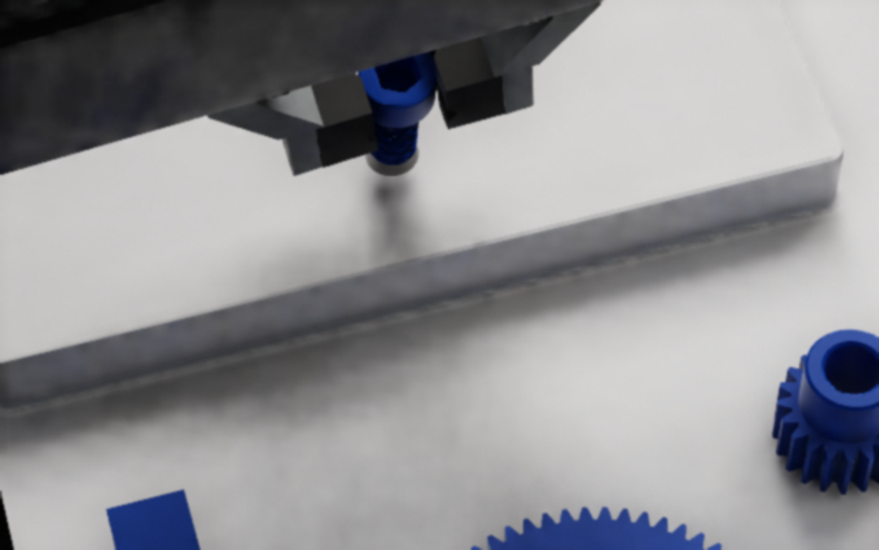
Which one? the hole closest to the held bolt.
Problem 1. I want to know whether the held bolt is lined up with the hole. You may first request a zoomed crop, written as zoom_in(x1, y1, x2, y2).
zoom_in(300, 0, 540, 240)
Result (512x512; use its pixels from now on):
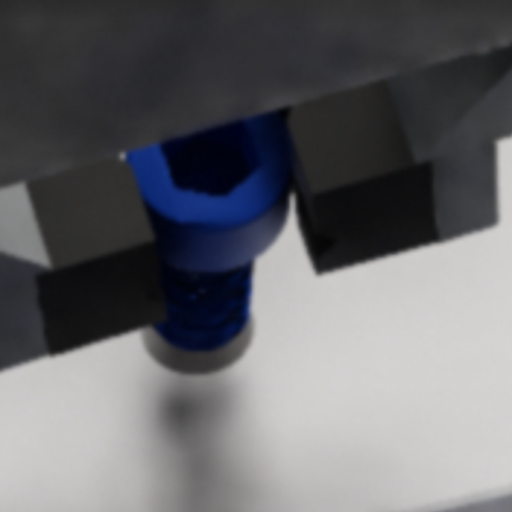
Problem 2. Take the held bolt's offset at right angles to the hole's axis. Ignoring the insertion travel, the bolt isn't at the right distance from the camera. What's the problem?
It's too close to the camera.
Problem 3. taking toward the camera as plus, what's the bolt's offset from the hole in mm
+2 mm
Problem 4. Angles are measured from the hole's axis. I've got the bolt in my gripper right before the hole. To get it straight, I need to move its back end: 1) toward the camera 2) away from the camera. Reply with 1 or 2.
2
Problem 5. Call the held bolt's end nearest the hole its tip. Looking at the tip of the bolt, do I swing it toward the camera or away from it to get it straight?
Toward
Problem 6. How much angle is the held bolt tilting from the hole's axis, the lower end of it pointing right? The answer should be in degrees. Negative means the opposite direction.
-3
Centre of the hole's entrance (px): [196, 327]
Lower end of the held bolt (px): [198, 307]
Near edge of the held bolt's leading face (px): [200, 355]
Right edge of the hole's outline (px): [253, 325]
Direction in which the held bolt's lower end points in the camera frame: [-0.05, 0.37, 0.93]
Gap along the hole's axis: 5 mm
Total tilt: 12 degrees
